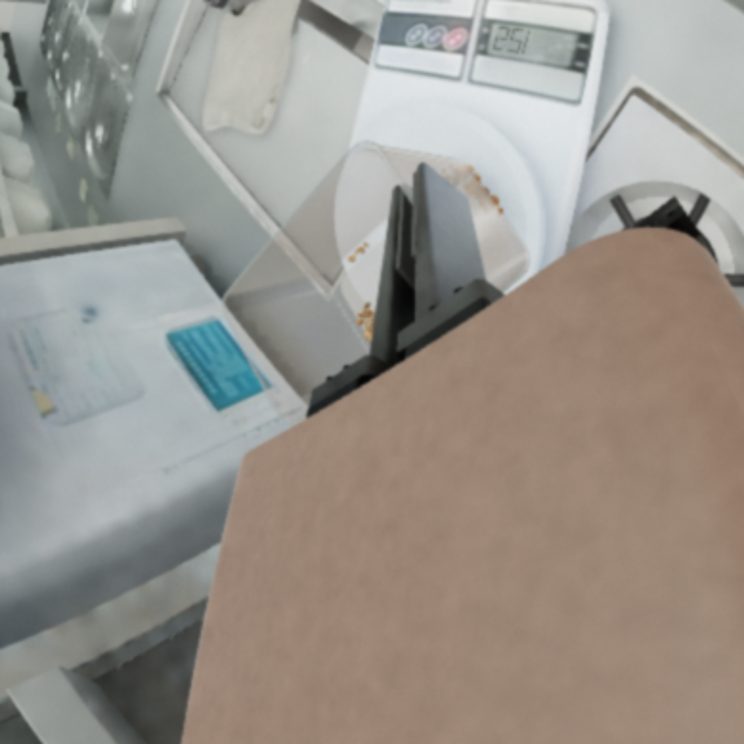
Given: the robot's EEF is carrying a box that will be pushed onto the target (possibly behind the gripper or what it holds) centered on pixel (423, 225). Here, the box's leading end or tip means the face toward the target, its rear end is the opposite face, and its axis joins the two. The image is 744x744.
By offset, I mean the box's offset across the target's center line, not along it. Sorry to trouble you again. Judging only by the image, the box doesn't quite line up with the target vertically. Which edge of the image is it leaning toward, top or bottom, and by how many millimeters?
Bottom, 25 mm
